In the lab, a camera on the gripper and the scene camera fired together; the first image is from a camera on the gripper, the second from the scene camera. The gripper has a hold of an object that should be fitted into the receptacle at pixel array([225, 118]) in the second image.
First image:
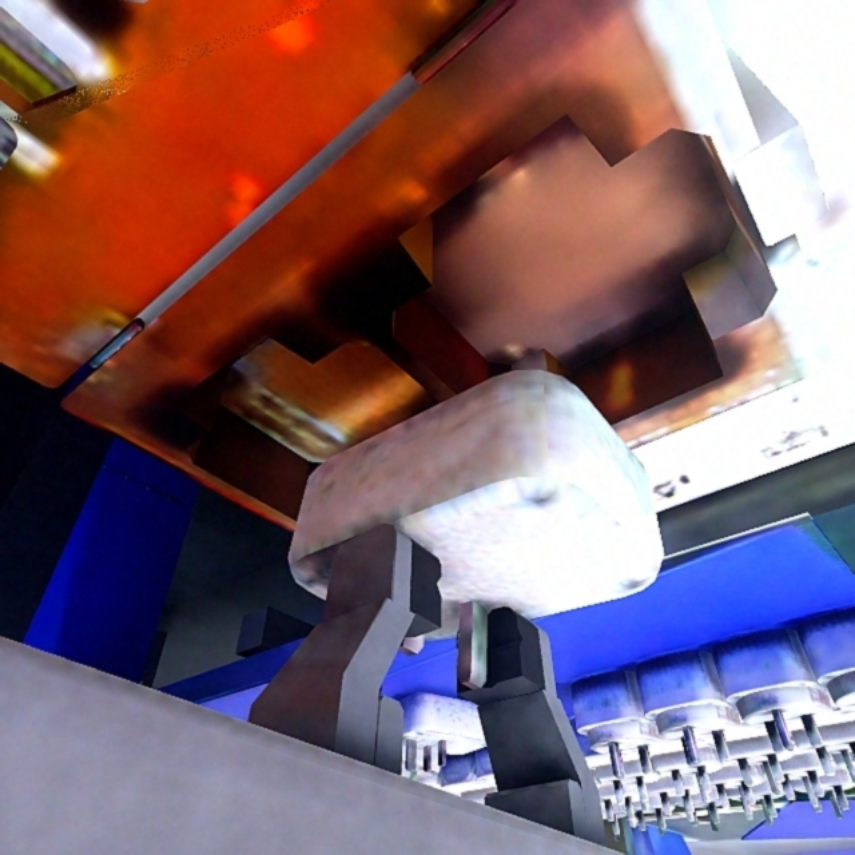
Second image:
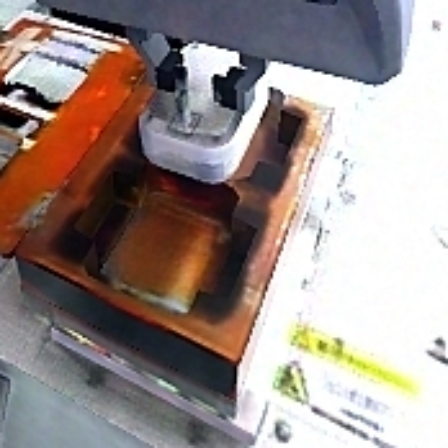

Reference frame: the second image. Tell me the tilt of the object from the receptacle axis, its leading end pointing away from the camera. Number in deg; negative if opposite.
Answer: 2
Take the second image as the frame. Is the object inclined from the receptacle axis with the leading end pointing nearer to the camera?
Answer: No
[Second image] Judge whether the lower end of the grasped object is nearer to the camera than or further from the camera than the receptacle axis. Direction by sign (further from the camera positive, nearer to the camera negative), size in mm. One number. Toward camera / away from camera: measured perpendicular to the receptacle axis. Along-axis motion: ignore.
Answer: -37.3
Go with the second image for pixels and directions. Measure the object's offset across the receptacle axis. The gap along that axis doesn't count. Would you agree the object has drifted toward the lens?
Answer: Yes
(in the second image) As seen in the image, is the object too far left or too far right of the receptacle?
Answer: Too far left
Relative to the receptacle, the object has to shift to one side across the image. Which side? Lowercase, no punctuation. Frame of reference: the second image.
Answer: right
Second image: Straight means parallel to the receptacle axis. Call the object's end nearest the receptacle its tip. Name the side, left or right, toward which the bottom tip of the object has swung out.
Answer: right
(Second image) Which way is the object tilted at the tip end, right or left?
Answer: Right
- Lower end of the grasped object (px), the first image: x=470, y=473
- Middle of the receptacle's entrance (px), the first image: x=579, y=314
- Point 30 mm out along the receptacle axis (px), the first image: x=599, y=399
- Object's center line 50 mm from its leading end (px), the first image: x=462, y=669
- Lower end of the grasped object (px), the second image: x=207, y=125
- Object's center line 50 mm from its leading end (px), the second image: x=203, y=62
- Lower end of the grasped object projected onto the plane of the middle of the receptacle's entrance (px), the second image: x=207, y=162
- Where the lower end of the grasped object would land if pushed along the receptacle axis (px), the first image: x=465, y=386
